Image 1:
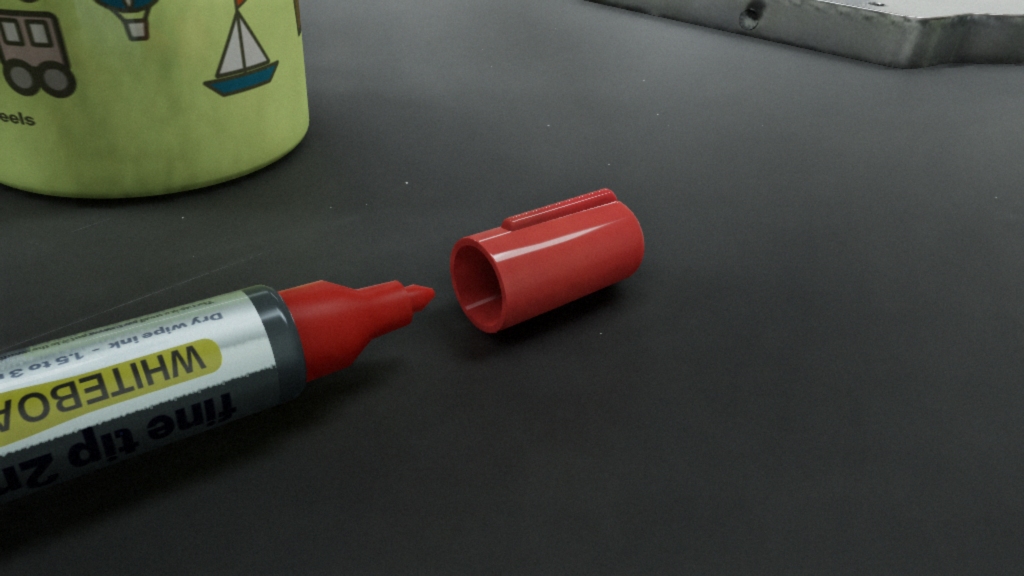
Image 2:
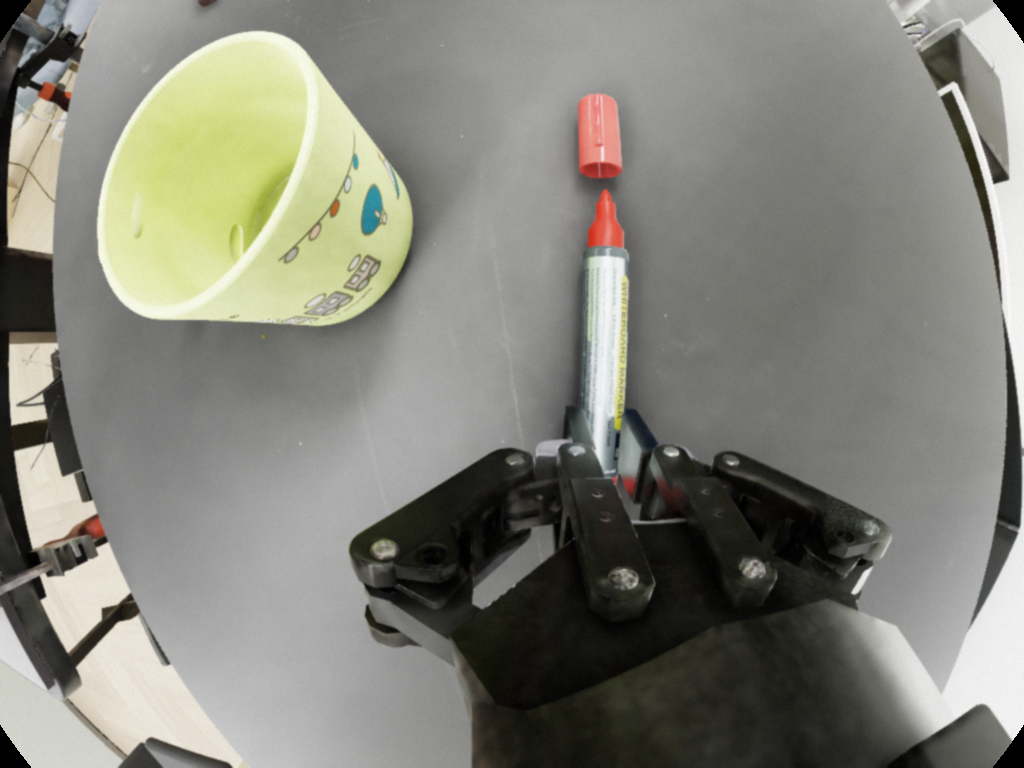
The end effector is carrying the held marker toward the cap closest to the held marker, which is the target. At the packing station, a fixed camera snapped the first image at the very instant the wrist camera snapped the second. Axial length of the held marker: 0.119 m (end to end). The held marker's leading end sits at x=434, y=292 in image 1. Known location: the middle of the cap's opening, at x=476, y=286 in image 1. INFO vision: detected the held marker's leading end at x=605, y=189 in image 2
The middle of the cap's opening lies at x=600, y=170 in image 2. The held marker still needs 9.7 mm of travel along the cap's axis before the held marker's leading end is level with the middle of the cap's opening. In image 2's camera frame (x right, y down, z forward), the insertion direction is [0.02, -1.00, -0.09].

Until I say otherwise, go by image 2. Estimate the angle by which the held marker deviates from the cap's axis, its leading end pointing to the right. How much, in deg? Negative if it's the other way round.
0
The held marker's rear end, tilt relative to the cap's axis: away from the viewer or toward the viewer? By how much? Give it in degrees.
1° toward
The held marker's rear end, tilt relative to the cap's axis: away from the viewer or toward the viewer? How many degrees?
1° toward
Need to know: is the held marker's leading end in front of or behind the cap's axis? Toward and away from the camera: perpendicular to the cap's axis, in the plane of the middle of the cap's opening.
In front
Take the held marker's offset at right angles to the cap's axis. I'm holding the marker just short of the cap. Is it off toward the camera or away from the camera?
It's off toward the camera.
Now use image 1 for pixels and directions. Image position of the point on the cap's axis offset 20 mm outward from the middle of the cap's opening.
x=376, y=321
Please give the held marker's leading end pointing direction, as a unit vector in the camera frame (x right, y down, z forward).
[0.80, -0.27, 0.53]
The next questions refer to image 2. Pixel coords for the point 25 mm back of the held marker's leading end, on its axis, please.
x=605, y=247
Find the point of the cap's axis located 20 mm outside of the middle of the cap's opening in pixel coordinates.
x=601, y=214
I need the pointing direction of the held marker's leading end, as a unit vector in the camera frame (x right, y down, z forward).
[0.03, -1.00, -0.07]
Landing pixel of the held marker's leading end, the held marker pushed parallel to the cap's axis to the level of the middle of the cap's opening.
x=604, y=168
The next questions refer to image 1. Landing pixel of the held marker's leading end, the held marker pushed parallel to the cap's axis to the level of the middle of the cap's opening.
x=481, y=276
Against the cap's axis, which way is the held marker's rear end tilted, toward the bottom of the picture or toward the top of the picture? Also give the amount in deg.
1° up
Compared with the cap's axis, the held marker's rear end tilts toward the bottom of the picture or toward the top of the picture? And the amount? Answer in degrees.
1° up
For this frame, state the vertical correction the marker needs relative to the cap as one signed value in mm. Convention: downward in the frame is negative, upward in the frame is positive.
-1.4 mm
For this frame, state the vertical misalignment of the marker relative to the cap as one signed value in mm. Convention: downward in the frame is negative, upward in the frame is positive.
+1.4 mm
